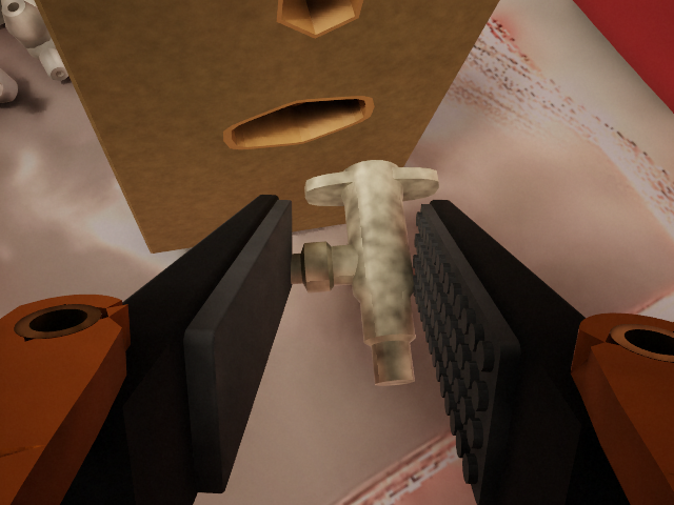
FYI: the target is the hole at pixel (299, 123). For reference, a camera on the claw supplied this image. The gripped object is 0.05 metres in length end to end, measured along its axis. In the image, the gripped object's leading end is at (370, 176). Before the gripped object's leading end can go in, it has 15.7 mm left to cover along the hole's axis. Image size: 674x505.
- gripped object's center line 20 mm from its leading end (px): (379, 252)
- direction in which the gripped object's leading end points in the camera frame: [-0.08, -0.92, 0.37]
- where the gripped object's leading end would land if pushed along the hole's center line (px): (354, 123)
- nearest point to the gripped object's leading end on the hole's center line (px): (314, 179)
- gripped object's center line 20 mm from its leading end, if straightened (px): (392, 251)
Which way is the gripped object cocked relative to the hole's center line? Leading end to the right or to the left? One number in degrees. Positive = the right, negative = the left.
9
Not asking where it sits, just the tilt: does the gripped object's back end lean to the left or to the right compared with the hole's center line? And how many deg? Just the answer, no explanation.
9 degrees left
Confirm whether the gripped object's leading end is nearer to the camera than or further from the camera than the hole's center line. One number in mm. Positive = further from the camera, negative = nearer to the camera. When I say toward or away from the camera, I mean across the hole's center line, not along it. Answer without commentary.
6.9
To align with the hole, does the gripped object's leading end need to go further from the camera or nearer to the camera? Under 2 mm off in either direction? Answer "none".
nearer
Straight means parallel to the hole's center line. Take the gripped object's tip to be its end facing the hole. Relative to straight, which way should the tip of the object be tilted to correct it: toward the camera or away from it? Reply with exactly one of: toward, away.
toward
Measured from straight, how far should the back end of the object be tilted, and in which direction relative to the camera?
4°, away from the camera
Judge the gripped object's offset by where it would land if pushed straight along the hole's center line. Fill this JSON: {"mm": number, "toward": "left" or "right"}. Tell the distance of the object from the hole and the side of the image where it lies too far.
{"mm": 13.1, "toward": "right"}
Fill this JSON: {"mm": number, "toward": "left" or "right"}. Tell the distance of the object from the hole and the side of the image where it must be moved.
{"mm": 13.1, "toward": "left"}
